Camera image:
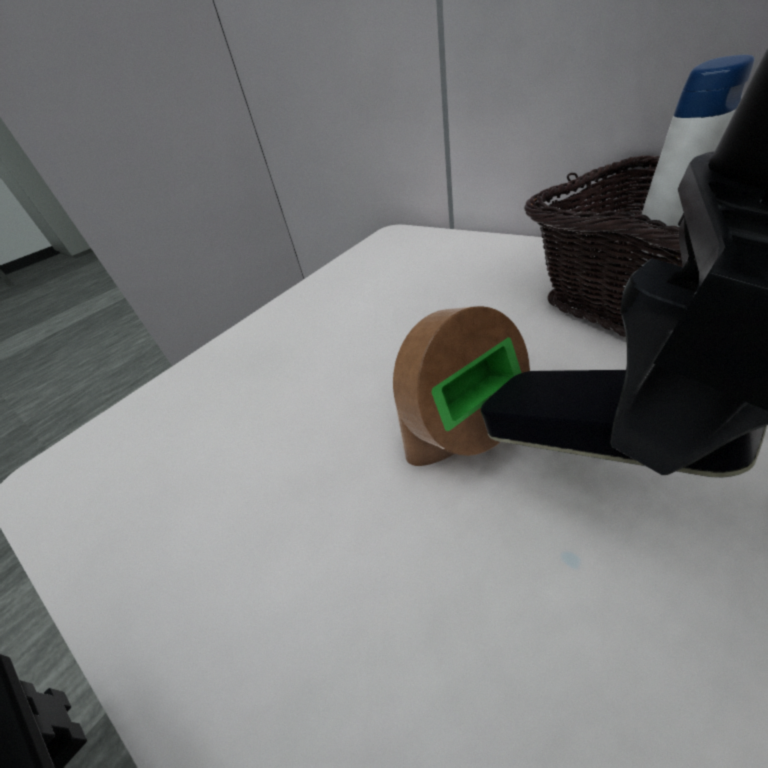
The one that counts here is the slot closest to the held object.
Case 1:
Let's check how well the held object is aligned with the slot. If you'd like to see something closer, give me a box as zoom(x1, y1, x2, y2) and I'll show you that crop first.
zoom(360, 210, 660, 510)
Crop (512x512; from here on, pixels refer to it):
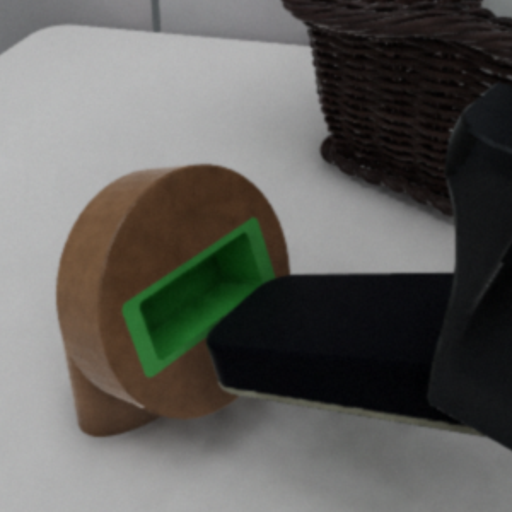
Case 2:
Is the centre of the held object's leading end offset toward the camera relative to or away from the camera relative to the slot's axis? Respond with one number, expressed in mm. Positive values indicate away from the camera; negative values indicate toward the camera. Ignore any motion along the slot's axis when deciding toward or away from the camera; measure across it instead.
9.2
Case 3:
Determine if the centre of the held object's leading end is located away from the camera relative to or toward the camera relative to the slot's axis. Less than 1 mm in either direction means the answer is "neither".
Away
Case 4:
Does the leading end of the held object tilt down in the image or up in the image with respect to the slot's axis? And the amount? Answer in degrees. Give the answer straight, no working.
6.4° down
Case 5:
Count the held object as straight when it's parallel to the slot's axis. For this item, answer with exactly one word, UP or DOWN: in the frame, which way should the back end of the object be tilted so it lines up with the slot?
DOWN
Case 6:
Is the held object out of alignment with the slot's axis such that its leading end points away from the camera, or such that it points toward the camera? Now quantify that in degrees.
6.5° toward
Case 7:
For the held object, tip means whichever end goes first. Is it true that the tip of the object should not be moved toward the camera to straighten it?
Yes
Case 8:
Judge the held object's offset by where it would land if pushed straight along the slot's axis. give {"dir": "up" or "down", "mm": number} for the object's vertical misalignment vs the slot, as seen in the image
{"dir": "down", "mm": 10.0}
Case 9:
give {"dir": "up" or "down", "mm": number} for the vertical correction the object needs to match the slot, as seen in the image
{"dir": "up", "mm": 10.0}
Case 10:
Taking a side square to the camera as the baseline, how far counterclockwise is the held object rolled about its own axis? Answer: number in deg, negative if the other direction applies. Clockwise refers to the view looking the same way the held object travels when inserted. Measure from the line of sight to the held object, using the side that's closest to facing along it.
33.3
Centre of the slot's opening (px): [204, 294]
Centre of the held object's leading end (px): [239, 329]
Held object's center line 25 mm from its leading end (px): [306, 334]
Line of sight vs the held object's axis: 54.5°
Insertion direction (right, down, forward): [-0.49, -0.12, 0.86]
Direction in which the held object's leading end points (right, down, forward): [-0.60, -0.02, 0.80]
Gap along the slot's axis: 10.7 mm
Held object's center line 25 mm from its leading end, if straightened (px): [299, 342]
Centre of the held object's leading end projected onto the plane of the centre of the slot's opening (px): [217, 324]
